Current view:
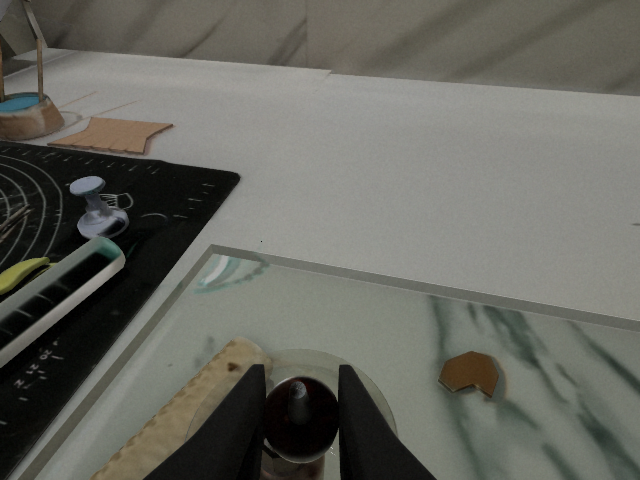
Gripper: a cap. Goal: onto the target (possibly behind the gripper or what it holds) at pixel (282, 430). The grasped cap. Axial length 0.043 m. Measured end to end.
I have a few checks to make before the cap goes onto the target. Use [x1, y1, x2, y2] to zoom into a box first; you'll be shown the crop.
[230, 240, 470, 480]
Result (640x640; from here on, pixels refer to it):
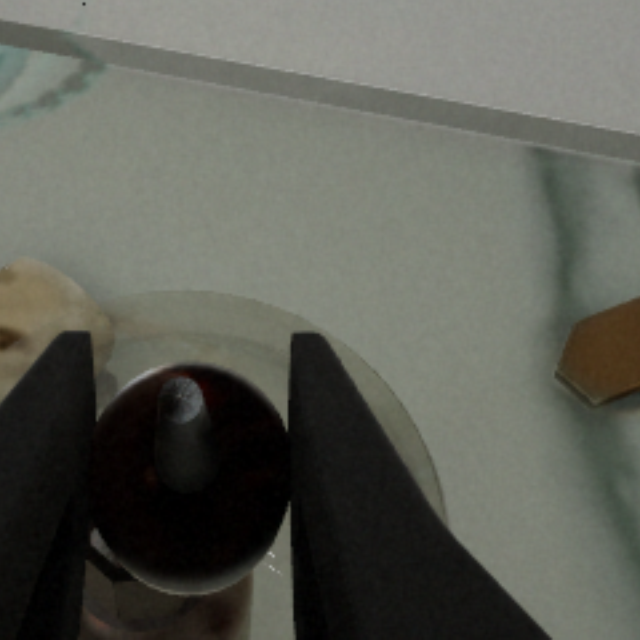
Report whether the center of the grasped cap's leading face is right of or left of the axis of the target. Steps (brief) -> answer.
Bottom at [192, 489], target at [139, 508]
Gap along the axis ≈ 2.6 mm
Pushed straight on, it lands at [192, 500]
Its miss has a component of 53.7 px right
Scale that way ≈ 9.16 px/mm
Offset = 53.7 / 9.16 = 5.9 mm
So: Right
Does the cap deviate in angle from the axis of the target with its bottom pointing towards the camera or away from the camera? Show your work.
Bottom at [192, 489]
30 mm back along its center line: [184, 432]
If it were straight, that would be at [185, 333]
The difference has a component of 90.4 px towards the camera
At about 10.48 px/mm, that's 90.4 / 10.48 = 8.6 mm
Its rear end leans asin(8.6 / 30) = 17° that way, so its bottom points away from the camera
So: Away
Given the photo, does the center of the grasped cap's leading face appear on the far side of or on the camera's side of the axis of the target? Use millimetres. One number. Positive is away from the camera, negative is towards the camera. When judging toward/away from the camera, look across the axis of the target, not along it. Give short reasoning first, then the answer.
Bottom at [192, 489], target at [139, 508]
Gap along the axis ≈ 2.6 mm
Pushed straight on, it lands at [192, 500]
Its miss has a component of 0.2 px away from the camera
Scale that way ≈ 9.14 px/mm
Offset = 0.2 / 9.14 = 0.0 mm
So: 0.0
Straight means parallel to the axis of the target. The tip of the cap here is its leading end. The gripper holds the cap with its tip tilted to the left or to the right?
The tip is tilted to the right.
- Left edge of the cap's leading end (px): [97, 502]
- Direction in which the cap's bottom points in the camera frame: [-0.02, 0.55, 0.83]
